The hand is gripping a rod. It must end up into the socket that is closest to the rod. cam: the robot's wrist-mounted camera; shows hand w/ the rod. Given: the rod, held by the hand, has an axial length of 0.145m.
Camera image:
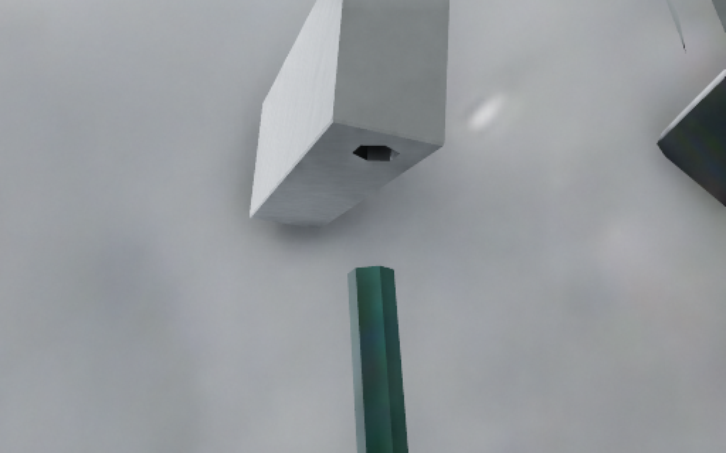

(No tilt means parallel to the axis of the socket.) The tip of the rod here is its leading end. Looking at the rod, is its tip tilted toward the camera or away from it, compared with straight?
away

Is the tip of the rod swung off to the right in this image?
No.

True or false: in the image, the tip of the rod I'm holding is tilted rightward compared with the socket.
False

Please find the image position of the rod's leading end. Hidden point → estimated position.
(370, 271)

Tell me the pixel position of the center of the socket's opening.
(375, 153)

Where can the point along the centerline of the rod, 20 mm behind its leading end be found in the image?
(378, 393)

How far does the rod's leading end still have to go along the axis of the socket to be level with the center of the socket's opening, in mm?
21.2 mm

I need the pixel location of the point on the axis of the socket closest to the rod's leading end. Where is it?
(368, 270)

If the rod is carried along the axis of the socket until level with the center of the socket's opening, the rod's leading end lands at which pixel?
(378, 154)

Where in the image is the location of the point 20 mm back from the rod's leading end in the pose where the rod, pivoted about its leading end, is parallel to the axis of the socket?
(362, 393)
